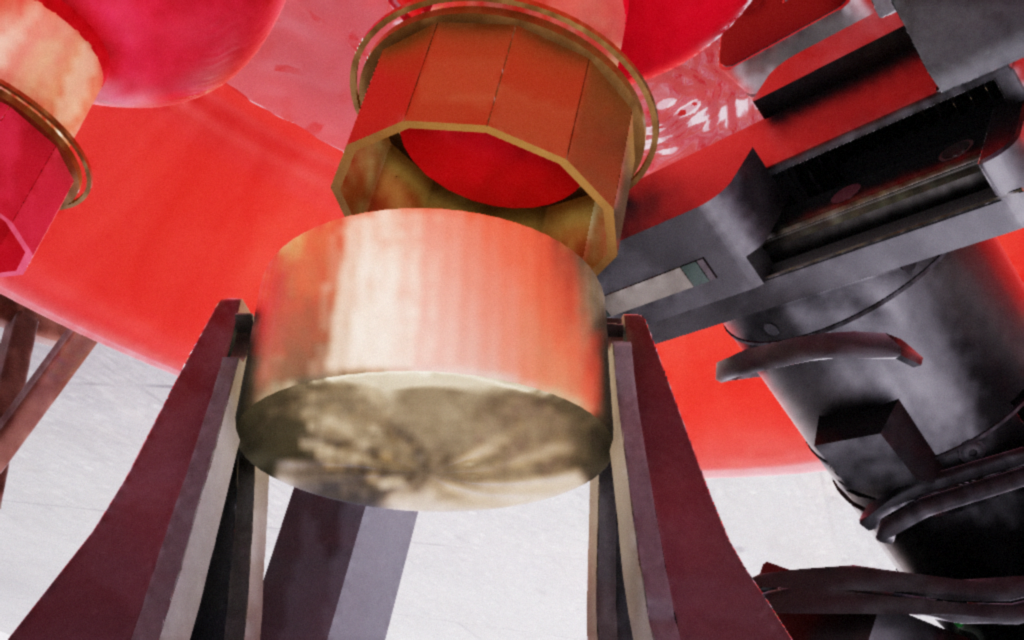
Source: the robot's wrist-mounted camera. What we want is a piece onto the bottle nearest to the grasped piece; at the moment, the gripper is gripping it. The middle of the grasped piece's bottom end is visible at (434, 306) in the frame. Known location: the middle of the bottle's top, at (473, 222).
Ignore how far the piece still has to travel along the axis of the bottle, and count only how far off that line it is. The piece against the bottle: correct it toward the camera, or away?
toward the camera
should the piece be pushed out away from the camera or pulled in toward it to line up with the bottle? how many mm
pulled in toward the camera, 3.9 mm
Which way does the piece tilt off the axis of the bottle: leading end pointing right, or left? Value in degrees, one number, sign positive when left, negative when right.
11.0
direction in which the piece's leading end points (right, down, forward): [0.01, -0.87, 0.49]
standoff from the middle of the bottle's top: 12.7 mm
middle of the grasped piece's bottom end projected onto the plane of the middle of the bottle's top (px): (455, 233)
